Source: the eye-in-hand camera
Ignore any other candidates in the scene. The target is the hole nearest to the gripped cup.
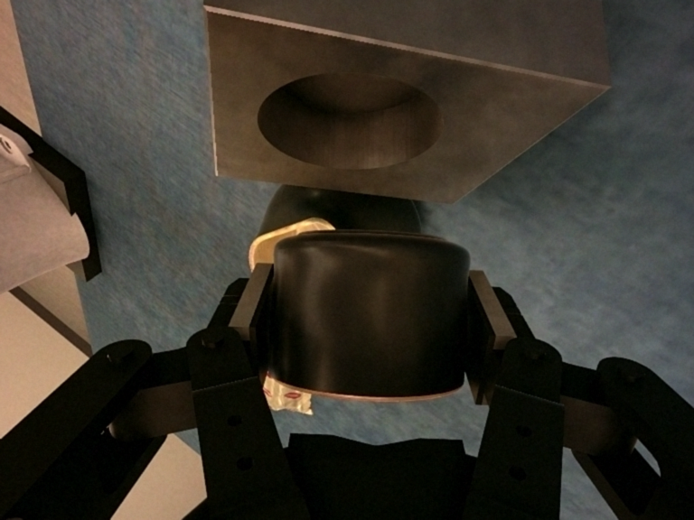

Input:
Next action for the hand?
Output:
Swing the gripped cup's back end 12° to the near side, pivoting on its leading end. Move the gripped cup 7 mm left. Then guide it straight in.
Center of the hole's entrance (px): [350, 130]
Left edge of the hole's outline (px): [259, 128]
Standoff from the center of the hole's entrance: 35 mm
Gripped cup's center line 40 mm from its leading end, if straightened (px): [369, 376]
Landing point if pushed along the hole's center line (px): [373, 129]
